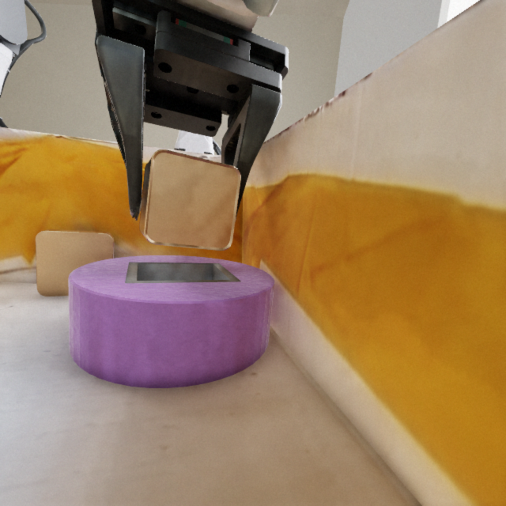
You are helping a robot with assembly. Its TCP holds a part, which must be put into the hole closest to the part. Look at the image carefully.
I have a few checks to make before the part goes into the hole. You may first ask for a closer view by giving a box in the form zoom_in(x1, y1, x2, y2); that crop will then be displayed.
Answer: zoom_in(80, 120, 290, 330)
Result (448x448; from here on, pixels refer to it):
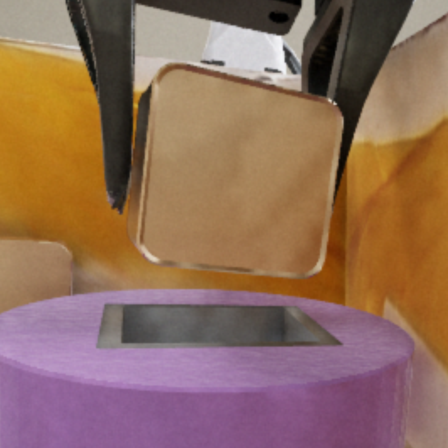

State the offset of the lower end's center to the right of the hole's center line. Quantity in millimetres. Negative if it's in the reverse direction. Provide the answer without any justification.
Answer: -0.1

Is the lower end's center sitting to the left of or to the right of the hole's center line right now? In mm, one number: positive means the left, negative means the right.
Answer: 0.1

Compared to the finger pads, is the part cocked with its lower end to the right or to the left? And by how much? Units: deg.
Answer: 1 degree left

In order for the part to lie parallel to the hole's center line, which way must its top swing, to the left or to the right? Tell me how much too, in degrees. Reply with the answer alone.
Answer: 4 degrees left

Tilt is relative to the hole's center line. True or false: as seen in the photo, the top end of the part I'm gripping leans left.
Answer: False

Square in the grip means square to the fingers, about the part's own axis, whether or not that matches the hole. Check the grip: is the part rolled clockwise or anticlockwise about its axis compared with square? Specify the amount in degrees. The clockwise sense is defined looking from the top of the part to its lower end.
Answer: 4 degrees anticlockwise

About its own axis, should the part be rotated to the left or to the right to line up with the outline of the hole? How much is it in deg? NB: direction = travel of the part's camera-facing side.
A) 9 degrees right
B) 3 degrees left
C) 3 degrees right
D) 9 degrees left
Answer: B
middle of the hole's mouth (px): x=216, y=322
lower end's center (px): x=219, y=264
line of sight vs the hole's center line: 77 degrees
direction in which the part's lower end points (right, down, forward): [-0.14, 0.98, 0.11]
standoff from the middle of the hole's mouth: 15.3 mm
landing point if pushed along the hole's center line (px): x=216, y=319
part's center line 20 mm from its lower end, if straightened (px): x=222, y=190
